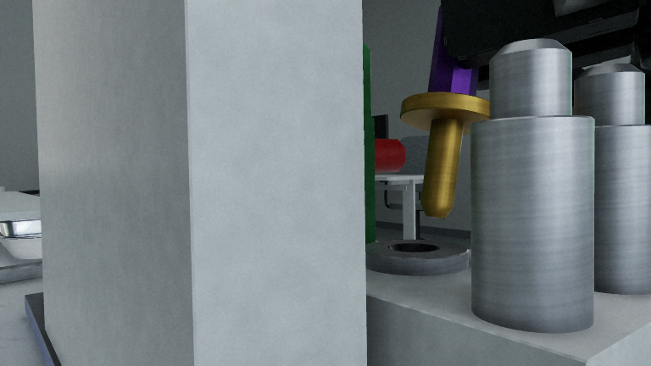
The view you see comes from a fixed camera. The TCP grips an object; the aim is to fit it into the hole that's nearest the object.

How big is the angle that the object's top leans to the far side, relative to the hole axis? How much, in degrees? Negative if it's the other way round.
10
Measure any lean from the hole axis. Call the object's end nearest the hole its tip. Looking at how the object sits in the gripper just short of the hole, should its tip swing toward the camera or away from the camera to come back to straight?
Its tip should swing 10° away from the camera.
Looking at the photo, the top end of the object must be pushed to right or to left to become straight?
left
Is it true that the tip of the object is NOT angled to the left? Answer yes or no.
no
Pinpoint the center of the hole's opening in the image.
(413, 247)
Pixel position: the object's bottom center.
(435, 217)
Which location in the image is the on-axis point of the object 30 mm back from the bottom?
(450, 99)
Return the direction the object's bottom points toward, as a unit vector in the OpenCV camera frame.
[-0.15, 0.98, -0.10]
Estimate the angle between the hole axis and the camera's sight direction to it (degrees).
80°
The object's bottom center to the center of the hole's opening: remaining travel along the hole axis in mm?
7 mm
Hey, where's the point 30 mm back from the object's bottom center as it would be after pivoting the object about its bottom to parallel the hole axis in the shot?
(434, 94)
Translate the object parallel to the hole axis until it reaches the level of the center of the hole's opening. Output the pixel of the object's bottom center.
(435, 247)
